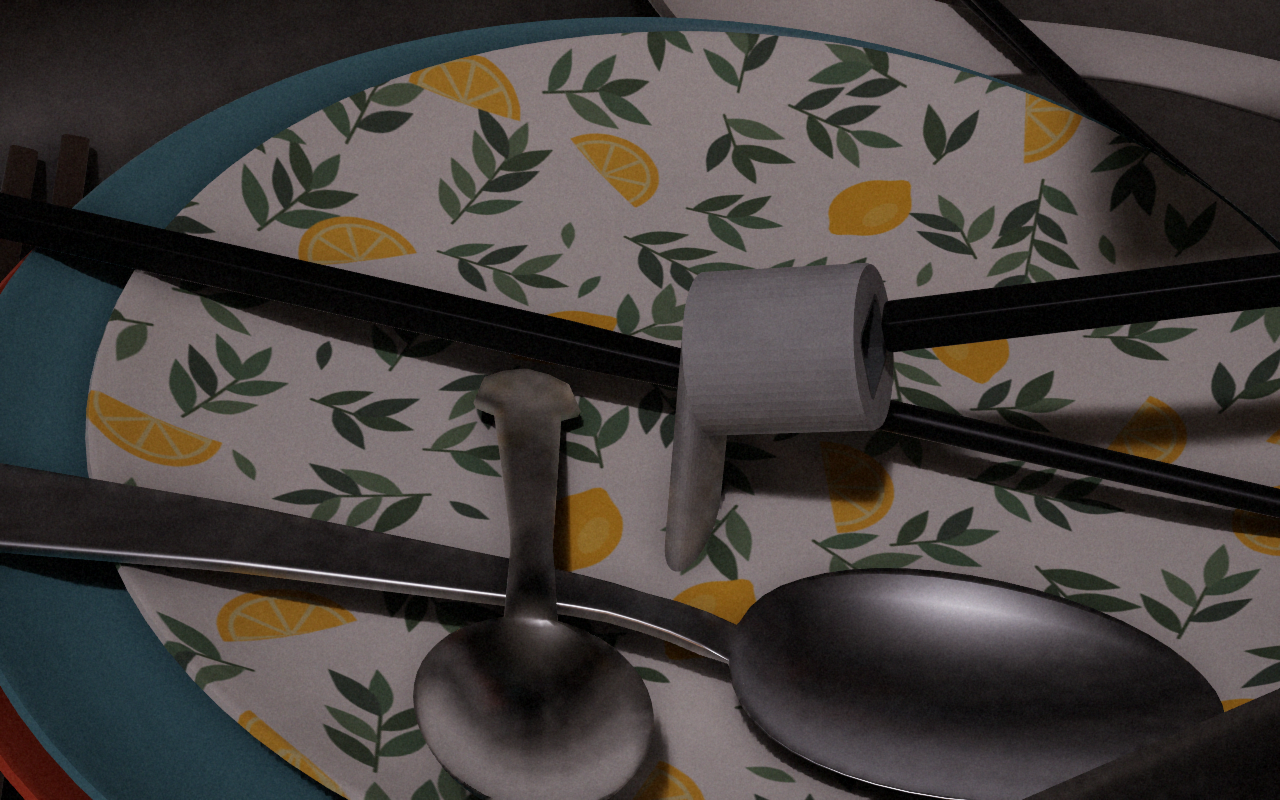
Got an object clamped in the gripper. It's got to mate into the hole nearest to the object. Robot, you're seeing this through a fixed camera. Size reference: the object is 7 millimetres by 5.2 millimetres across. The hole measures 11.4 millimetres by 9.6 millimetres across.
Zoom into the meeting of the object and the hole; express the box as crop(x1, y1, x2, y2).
crop(780, 180, 1060, 460)
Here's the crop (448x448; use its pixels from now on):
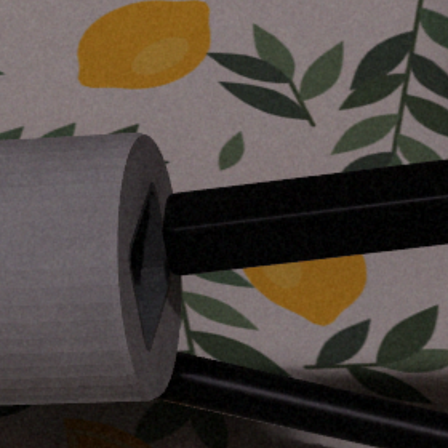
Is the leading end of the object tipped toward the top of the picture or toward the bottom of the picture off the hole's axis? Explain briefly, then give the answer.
Leading end at (167, 235)
20 mm back along its center line: (399, 207)
If it were straight, that would be at (397, 224)
The difference has a component of 17.6 px toward the top of the picture
At about 11.77 px/mm, that's 17.6 / 11.77 = 1.5 mm
Its tail end leans asin(1.5 / 20) = 4° that way, so its leading end points toward the bottom of the picture
=> Down
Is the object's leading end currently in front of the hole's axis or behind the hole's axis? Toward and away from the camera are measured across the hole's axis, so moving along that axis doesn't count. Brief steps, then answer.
Leading end at (167, 235), hole at (150, 266)
Gap along the axis ≈ 1.3 mm
Pushed straight in, it lands at (151, 236)
Its miss has a component of 2.6 px away from the viewer
Scale that way ≈ 2.78 px/mm
Offset = 2.6 / 2.78 = 0.9 mm
=> Behind
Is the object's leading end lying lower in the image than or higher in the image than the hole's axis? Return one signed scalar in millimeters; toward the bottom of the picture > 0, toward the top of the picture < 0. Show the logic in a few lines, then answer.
Leading end at (167, 235), hole at (150, 266)
Gap along the axis ≈ 1.3 mm
Pushed straight in, it lands at (151, 236)
Its miss has a component of 30.0 px toward the top of the picture
Scale that way ≈ 11.56 px/mm
Offset = 30.0 / 11.56 = 2.6 mm
=> -2.6
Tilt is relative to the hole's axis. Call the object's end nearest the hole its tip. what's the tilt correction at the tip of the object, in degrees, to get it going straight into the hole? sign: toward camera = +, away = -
-6°
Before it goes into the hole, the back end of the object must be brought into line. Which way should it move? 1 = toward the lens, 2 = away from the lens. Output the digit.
1
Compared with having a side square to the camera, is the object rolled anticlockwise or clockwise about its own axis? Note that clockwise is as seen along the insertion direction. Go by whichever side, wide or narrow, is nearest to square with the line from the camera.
Anticlockwise
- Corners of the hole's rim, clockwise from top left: (153, 183), (171, 275), (148, 349), (129, 256)
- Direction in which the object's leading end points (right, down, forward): [-0.97, 0.11, 0.23]
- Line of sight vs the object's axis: 83°
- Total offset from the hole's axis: 2.8 mm
